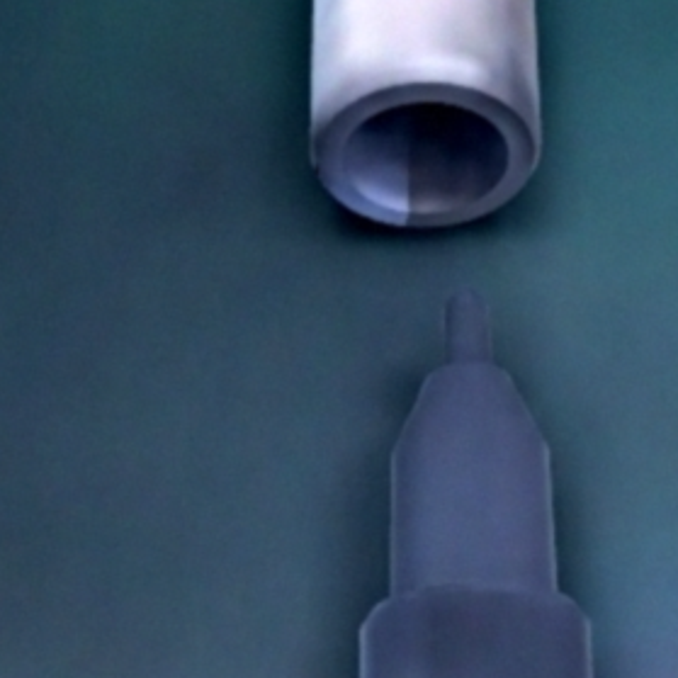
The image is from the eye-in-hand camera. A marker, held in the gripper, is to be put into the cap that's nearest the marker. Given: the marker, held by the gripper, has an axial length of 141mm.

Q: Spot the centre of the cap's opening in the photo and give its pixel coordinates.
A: [425, 161]
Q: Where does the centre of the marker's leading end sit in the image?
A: [465, 287]
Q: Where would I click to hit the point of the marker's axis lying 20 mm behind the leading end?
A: [473, 589]
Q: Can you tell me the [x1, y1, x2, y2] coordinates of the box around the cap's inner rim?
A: [341, 102, 509, 212]
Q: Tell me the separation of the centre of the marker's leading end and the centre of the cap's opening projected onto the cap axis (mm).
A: 10.6 mm
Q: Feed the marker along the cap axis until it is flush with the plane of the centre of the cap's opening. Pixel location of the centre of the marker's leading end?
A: [462, 137]
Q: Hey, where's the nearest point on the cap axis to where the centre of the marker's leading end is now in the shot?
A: [427, 306]
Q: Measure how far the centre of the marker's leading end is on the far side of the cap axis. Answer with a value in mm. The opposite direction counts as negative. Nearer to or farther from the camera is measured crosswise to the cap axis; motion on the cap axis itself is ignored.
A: -2.2
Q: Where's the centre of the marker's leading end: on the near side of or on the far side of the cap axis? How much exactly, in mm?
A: Near side, 2.2 mm
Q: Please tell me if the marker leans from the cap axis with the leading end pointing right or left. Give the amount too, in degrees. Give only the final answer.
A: 0°
